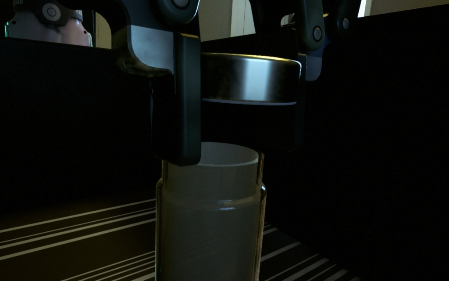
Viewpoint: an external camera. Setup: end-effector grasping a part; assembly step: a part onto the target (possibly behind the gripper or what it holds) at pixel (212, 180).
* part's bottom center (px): [234, 98]
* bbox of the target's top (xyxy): [157, 165, 265, 203]
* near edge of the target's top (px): [209, 203]
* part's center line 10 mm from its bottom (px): [236, 69]
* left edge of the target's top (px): [159, 177]
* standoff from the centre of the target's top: 33 mm
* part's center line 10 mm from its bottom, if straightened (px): [235, 69]
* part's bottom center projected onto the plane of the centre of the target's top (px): [228, 185]
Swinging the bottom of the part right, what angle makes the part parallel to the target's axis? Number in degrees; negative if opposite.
0
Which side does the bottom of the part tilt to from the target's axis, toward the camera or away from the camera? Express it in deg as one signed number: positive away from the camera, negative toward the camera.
1
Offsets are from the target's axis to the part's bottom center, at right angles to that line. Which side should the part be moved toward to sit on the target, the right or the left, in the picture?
left
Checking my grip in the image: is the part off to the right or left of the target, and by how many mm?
Right, 7 mm
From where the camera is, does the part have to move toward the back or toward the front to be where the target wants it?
back
